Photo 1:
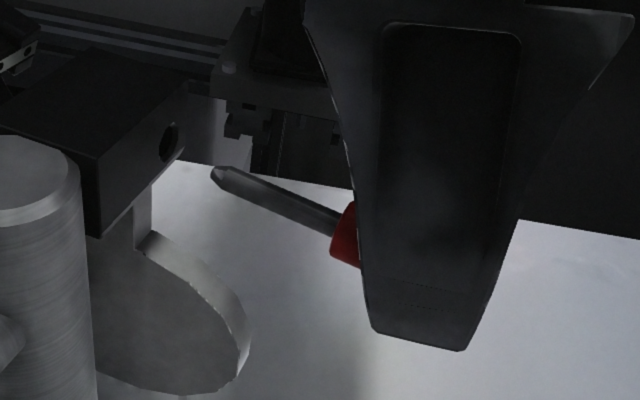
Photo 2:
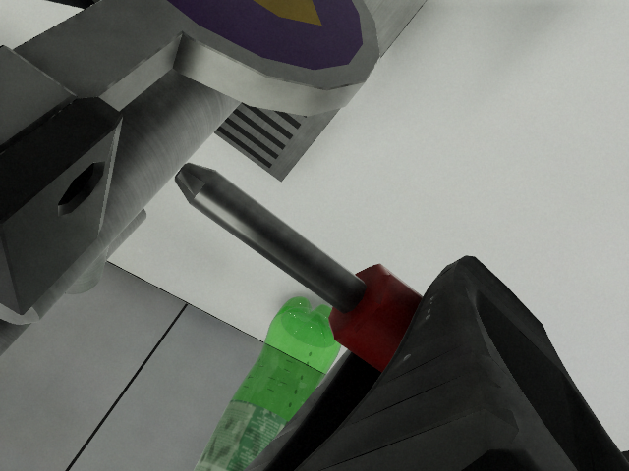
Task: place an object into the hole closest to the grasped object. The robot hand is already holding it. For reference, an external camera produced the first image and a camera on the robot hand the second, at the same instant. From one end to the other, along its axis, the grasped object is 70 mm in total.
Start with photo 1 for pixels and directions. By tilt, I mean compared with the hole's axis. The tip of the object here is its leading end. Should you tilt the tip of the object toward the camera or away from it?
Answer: toward
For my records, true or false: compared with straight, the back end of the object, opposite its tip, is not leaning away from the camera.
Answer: True
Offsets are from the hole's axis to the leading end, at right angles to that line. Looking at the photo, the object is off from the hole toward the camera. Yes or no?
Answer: No
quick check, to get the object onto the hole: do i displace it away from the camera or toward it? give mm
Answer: toward the camera, 9.5 mm
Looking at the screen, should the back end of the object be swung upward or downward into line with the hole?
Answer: upward
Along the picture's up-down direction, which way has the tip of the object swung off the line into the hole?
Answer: Upward
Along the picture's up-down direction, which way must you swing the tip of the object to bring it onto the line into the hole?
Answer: Downward
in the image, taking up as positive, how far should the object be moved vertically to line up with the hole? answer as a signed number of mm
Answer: +3.2 mm
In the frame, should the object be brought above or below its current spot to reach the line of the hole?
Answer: Above
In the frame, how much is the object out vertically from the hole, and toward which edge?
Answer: 3.2 mm, toward the bottom edge
